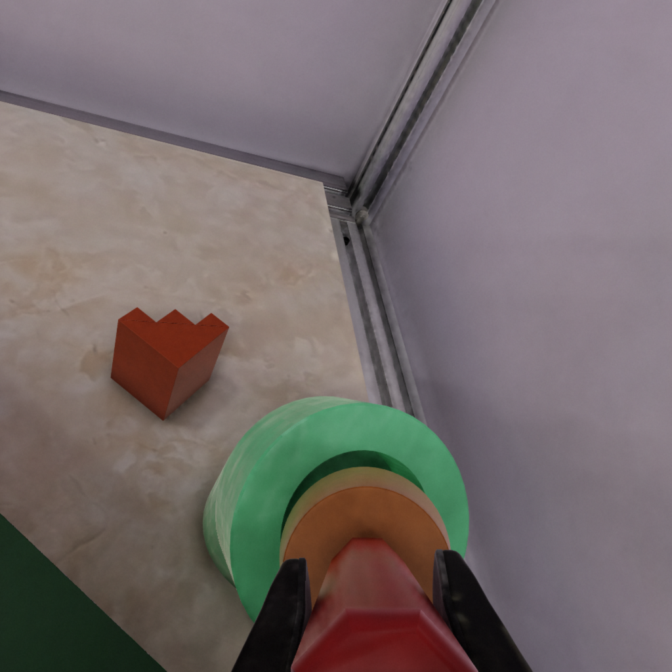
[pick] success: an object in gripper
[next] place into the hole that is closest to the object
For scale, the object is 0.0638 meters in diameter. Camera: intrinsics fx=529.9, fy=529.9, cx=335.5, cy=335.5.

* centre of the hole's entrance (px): (359, 531)
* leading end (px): (364, 554)
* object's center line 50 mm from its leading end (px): (367, 574)
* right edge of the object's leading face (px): (450, 547)
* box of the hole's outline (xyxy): [280, 450, 430, 615]
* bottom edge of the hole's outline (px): (359, 614)
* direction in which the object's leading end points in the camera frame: [0.04, 0.28, 0.96]
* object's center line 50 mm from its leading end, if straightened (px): (431, 615)
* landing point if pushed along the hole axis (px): (344, 536)
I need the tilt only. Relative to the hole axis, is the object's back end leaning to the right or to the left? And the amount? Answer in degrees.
left, 21°
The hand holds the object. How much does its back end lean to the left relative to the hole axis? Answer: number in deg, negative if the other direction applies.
21
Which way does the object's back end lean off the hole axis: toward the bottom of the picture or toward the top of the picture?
up
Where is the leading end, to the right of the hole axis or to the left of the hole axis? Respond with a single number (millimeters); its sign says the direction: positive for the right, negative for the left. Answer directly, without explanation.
-7
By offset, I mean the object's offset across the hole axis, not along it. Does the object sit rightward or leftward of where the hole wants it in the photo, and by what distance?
Leftward, 7 mm
